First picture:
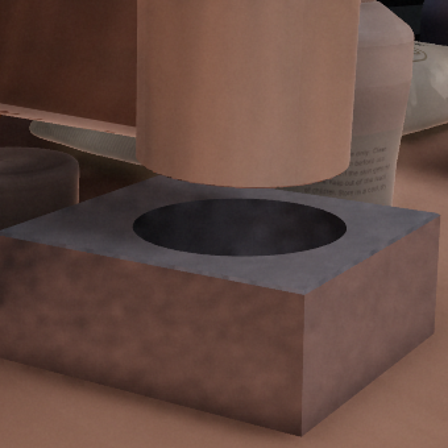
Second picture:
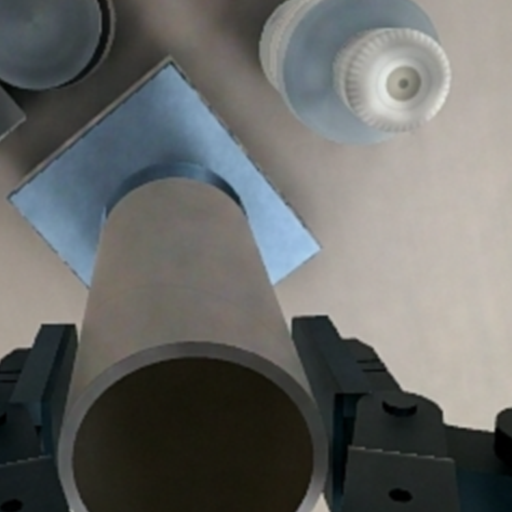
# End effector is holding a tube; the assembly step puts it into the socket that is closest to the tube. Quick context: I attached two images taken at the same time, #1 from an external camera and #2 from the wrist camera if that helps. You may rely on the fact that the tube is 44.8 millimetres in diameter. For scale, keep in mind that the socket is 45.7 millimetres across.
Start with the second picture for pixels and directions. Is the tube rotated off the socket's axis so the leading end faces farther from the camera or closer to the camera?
Closer
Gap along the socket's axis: 14.9 mm
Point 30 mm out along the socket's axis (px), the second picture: (176, 266)
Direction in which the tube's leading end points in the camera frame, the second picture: [0.00, -0.31, 0.95]
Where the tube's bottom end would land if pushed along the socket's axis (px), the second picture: (175, 237)
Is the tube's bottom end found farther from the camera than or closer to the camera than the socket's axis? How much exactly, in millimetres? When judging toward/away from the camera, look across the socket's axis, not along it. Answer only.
0.8 mm farther
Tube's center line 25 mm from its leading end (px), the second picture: (178, 287)
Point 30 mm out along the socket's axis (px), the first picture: (240, 85)
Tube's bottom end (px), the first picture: (242, 157)
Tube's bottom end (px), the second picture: (176, 252)
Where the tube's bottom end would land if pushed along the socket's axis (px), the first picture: (241, 225)
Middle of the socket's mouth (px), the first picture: (239, 225)
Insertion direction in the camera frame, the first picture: [0.00, 0.96, 0.28]
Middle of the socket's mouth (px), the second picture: (174, 235)
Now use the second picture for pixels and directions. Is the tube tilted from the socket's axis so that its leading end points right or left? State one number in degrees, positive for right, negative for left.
-0.4
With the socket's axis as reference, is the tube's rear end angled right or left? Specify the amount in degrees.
0.4 deg right
